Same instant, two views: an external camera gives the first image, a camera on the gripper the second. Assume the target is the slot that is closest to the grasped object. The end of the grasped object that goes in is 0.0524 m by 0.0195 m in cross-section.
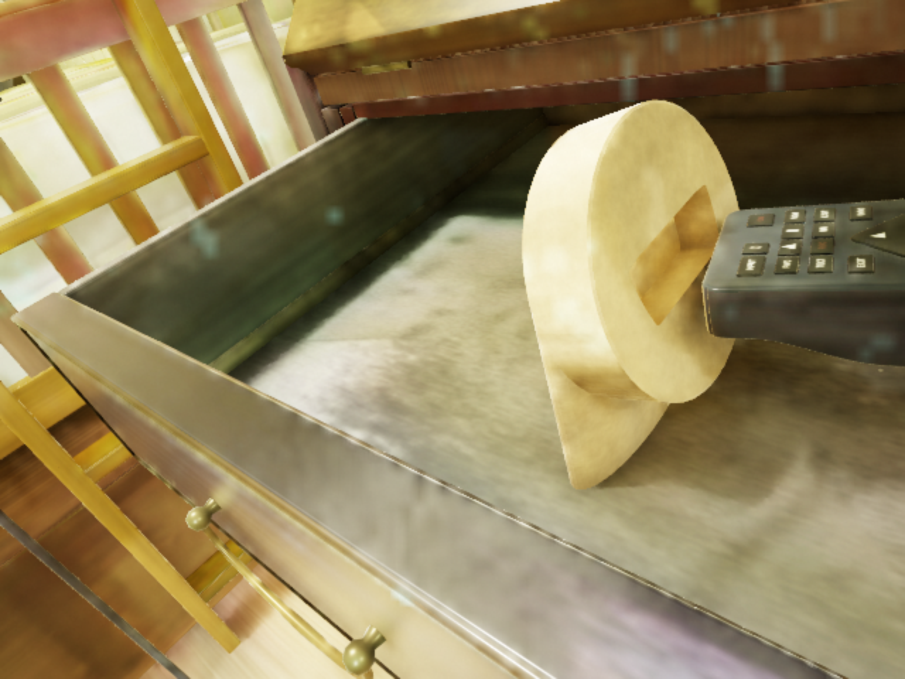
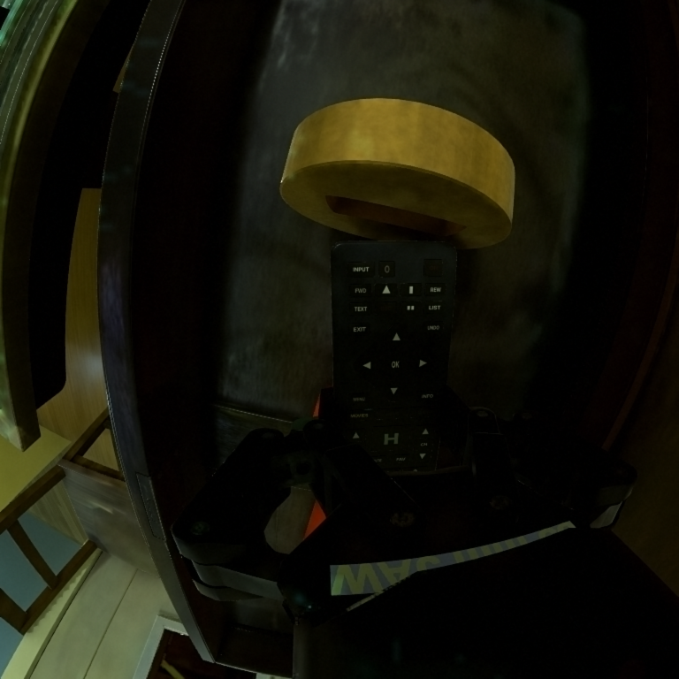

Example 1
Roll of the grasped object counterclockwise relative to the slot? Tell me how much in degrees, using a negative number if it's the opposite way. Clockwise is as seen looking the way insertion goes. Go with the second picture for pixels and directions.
-2
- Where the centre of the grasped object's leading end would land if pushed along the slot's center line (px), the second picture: [395, 223]
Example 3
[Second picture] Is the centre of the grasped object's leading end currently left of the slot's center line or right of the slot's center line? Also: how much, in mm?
0.9 mm right
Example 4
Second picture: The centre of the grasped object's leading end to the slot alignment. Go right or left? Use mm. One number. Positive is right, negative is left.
-0.9
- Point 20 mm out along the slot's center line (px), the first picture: [747, 244]
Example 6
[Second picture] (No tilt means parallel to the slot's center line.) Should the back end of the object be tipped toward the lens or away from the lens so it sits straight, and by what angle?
Toward the lens, 13°
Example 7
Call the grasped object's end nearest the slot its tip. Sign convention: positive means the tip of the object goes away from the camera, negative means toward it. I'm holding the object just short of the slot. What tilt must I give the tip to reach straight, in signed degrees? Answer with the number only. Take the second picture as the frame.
13
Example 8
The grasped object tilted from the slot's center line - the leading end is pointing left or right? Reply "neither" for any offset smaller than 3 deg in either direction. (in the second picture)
Left
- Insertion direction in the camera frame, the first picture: [-0.64, 0.01, 0.77]
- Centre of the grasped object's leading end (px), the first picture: [715, 272]
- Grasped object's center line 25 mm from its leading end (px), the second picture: [392, 297]
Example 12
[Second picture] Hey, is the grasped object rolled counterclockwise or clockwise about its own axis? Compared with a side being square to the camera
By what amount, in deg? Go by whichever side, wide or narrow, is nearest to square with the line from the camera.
10 deg clockwise
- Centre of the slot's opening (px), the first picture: [680, 253]
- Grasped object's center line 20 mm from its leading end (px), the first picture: [790, 270]
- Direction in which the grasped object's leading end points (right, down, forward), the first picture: [-0.83, -0.04, 0.56]
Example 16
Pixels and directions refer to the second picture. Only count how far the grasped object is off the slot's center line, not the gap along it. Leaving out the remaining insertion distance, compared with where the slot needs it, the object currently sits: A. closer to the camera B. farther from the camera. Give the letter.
B
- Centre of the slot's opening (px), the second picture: [394, 216]
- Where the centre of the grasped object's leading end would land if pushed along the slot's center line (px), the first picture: [691, 274]
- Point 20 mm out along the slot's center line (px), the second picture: [385, 264]
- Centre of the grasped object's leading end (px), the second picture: [392, 240]
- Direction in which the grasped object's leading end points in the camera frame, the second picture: [-0.02, -0.96, -0.28]
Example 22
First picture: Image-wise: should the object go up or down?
Up
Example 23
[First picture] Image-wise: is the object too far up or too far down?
Too far down
